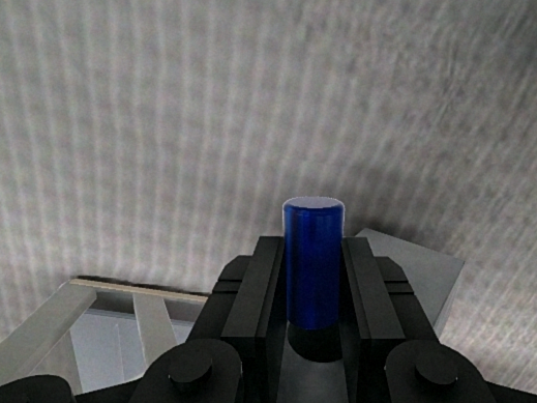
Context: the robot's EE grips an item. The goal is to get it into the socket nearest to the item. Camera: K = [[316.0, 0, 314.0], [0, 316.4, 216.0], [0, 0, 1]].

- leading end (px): (312, 313)
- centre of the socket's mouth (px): (322, 332)
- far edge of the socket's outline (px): (322, 307)
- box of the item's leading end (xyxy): [285, 299, 338, 329]
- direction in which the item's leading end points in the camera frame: [-0.01, 0.96, 0.27]
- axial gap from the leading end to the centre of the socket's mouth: 7.1 mm
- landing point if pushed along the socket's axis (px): (311, 333)
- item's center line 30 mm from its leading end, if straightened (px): (315, 211)

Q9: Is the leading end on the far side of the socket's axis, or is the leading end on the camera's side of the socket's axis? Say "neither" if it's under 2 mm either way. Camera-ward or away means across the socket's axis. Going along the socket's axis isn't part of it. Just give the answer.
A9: neither

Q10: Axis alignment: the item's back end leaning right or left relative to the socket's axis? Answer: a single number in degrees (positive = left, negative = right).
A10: 1

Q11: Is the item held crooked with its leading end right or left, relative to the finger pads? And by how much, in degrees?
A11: 0 deg

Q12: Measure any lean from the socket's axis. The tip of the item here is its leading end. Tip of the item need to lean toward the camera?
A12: No

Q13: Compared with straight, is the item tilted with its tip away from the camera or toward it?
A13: It's tilted with its tip toward the camera.
